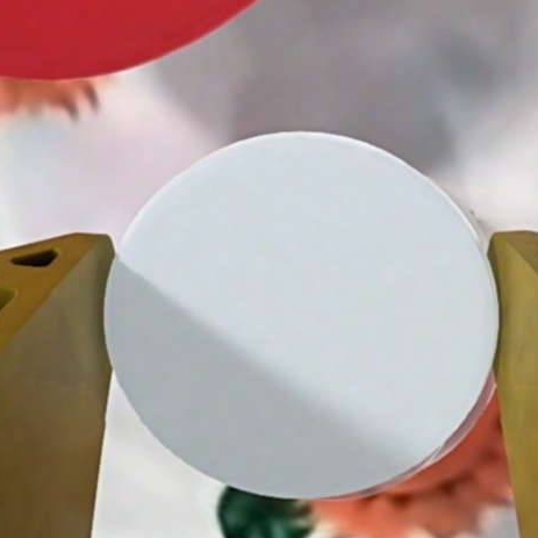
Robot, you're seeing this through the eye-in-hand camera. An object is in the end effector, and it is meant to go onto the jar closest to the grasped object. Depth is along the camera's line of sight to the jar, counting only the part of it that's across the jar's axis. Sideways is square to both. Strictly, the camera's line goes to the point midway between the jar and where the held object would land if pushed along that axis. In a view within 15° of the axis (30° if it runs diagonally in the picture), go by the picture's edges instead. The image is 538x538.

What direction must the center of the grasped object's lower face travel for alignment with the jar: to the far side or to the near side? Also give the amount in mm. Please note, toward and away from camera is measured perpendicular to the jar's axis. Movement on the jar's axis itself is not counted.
far side, 14 mm
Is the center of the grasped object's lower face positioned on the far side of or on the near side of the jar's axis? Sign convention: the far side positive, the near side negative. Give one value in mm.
-14
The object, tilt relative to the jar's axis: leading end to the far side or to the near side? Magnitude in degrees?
far side, 9°
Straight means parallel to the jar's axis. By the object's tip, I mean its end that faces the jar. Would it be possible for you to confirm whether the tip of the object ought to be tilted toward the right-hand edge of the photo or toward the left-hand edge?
It ought to be tilted toward the right-hand edge.
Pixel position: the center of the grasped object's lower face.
(301, 313)
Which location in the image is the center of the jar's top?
(308, 384)
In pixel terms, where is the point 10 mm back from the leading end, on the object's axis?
(301, 334)
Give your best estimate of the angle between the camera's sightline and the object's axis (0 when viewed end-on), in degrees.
18°
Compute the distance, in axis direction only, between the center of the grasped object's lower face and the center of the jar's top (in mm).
8 mm
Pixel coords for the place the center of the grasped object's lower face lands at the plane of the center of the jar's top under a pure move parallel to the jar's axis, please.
(313, 298)
